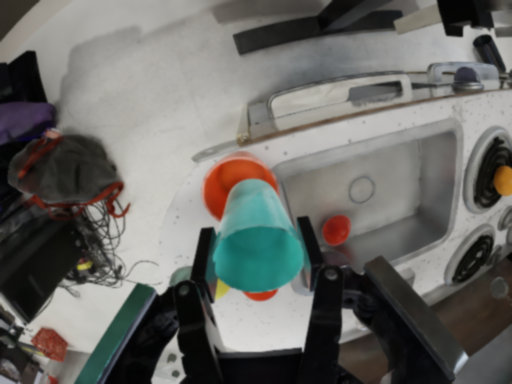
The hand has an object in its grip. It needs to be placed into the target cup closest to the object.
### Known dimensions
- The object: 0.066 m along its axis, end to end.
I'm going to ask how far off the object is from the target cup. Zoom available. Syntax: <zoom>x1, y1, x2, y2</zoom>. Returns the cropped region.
<zoom>160, 90, 350, 280</zoom>
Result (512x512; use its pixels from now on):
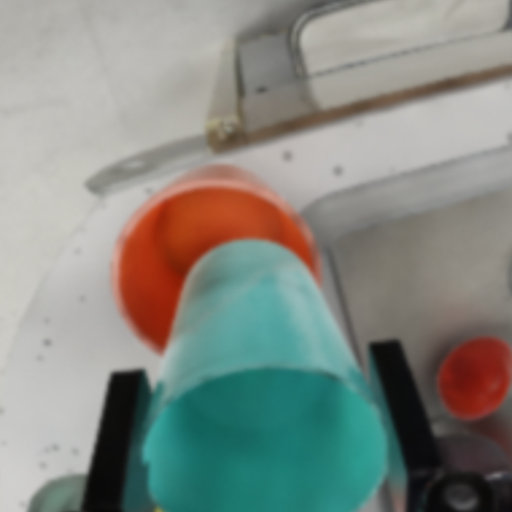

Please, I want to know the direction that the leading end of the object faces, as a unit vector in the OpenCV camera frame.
[-0.06, -0.45, 0.89]

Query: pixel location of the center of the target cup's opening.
(216, 282)

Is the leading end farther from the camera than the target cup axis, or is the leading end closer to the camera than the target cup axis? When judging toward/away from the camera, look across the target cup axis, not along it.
farther

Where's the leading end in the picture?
(249, 298)

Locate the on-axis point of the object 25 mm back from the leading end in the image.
(253, 349)

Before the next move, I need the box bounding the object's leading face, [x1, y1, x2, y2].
[181, 237, 315, 354]

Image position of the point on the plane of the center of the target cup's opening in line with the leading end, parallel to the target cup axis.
(249, 297)

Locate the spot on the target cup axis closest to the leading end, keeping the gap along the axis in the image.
(216, 283)

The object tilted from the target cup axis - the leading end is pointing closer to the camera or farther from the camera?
closer

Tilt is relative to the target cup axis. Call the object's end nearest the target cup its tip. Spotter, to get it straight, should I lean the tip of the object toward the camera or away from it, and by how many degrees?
Away from the camera, 2.3°
